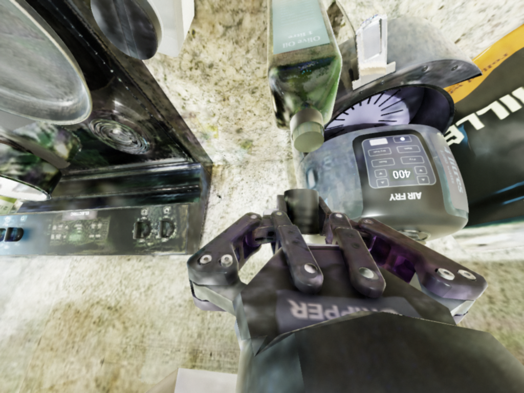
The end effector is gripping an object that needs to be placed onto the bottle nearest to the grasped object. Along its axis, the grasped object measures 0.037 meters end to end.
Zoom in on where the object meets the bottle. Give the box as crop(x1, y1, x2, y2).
crop(200, 80, 360, 240)
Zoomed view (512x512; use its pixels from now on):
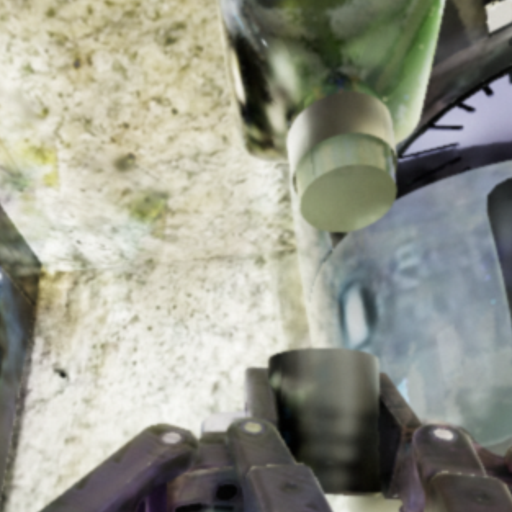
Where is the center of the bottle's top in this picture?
(347, 201)
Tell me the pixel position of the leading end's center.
(322, 361)
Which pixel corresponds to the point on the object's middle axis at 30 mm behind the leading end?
(321, 466)
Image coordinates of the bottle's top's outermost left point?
(299, 209)
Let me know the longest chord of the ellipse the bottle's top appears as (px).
99 px
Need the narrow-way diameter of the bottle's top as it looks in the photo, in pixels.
65 px
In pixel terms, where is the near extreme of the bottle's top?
(345, 165)
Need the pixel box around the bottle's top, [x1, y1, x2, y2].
[299, 164, 396, 232]
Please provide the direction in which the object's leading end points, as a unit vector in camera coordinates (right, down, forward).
[0.05, -0.98, 0.20]
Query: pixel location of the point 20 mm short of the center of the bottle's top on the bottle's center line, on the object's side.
(354, 255)
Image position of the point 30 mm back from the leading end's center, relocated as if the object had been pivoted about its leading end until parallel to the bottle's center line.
(331, 462)
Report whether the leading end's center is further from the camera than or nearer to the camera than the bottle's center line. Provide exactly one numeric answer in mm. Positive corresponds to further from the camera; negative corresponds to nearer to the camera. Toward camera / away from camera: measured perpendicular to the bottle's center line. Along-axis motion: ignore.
+15
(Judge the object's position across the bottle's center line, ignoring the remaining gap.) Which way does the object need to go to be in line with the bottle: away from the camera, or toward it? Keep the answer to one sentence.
It needs to go toward the camera.
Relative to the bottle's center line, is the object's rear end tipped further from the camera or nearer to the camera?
Further
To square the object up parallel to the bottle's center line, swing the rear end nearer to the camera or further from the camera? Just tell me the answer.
Nearer
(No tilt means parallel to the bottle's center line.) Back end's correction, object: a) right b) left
a
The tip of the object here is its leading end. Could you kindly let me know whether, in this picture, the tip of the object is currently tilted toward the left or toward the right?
The tip is tilted toward the right.
